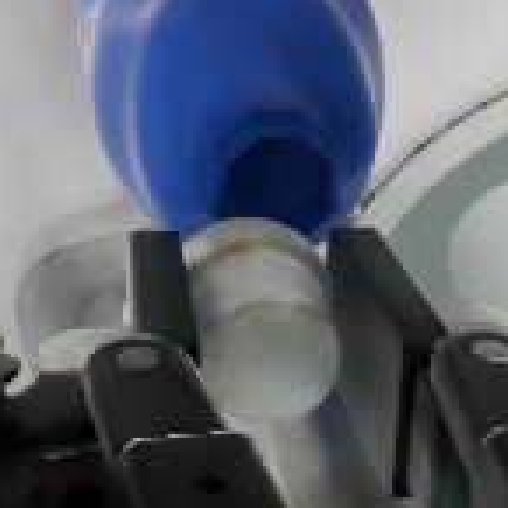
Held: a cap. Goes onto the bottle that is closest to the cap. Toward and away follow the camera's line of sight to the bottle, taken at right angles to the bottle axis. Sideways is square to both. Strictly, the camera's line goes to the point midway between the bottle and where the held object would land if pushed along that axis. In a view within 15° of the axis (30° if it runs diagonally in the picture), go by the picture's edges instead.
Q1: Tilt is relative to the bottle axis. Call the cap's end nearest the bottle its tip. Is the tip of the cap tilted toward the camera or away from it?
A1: away
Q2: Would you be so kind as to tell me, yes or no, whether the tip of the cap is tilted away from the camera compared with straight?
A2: Yes
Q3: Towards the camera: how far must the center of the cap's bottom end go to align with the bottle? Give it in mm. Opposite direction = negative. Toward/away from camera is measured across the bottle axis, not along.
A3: 13
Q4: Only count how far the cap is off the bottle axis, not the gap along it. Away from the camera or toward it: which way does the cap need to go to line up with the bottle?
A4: toward
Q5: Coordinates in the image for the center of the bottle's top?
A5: x=278, y=187
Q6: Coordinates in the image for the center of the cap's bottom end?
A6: x=243, y=292
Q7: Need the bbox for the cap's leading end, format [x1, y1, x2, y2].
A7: [161, 215, 326, 365]
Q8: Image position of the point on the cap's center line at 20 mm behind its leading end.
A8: x=264, y=351
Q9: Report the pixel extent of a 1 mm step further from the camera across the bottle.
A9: 6.1
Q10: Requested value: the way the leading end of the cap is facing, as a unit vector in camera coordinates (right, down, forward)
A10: [0.02, -0.34, 0.94]
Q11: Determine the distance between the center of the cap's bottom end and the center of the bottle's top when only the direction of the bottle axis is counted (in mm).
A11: 3 mm
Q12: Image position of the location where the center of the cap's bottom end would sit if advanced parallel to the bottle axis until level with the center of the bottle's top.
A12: x=240, y=281
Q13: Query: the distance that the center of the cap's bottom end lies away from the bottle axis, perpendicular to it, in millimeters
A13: 16 mm
